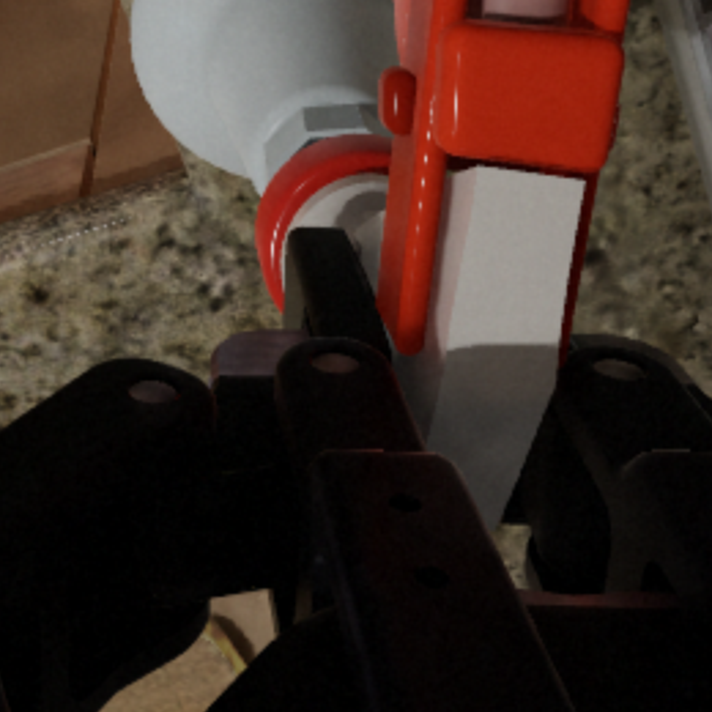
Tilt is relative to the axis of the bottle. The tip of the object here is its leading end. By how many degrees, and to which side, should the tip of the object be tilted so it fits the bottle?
4° to the right
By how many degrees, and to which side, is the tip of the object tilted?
4° to the left
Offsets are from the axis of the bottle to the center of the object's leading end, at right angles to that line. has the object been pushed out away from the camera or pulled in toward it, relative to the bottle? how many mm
pulled in toward the camera, 8 mm
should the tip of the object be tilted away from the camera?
no
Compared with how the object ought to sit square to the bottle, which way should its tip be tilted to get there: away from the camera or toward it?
Toward it
